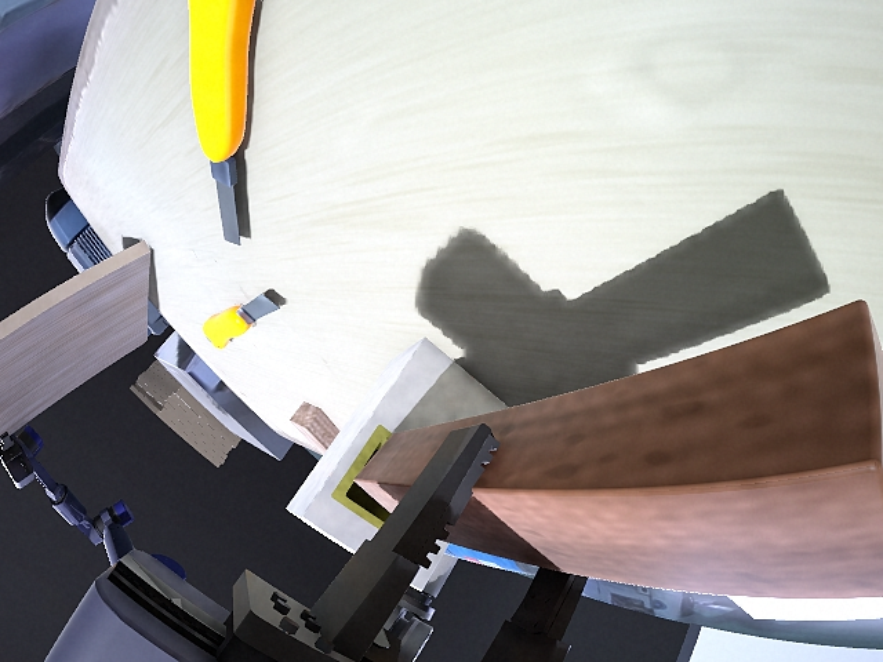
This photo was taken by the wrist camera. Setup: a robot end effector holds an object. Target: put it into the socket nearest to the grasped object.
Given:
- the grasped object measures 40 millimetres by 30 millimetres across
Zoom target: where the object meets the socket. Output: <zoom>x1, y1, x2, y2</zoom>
<zoom>340, 280, 690, 630</zoom>
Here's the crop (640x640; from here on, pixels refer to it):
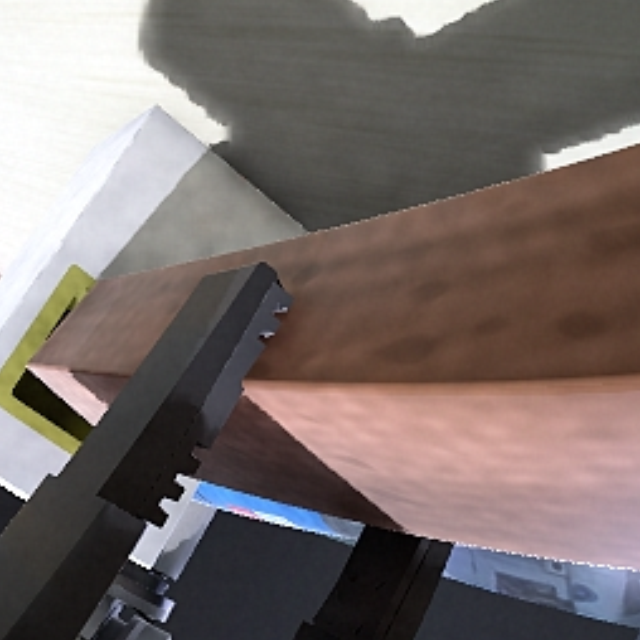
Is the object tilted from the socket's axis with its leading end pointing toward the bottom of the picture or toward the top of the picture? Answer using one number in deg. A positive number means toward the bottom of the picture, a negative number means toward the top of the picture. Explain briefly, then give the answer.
Leading end at (116, 372)
50 mm back along its center line: (206, 378)
If it were straight, that would be at (209, 372)
The difference has a component of 6.0 px toward the bottom of the picture
At about 4.78 px/mm, that's 6.0 / 4.78 = 1.3 mm
Its tail end leans asin(1.3 / 50) = 1° that way, so its leading end points toward the top of the picture
So: -1
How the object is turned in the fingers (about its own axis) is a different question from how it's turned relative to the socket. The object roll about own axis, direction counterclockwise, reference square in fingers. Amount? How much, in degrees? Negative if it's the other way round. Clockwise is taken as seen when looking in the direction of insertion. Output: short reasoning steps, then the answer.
Across its leading end, its midline runs from (80, 415) to (150, 329)
Square in the fingers, that would run from (85, 418) to (145, 326)
So it's rolled about 6° clockwise
So: -6
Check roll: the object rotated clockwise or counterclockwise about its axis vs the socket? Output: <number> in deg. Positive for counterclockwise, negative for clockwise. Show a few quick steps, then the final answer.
Across its leading end, its midline runs from (80, 415) to (150, 329)
Matched to the socket, that would run from (85, 419) to (145, 325)
So it's rolled about 7° clockwise
So: -7
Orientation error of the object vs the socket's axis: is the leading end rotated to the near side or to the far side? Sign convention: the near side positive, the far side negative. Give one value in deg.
-1
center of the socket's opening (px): (112, 387)
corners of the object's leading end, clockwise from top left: (97, 279), (201, 376), (135, 462), (23, 364)
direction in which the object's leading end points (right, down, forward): [-0.45, 0.28, 0.85]
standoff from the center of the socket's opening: 3.3 mm
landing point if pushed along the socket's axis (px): (111, 371)
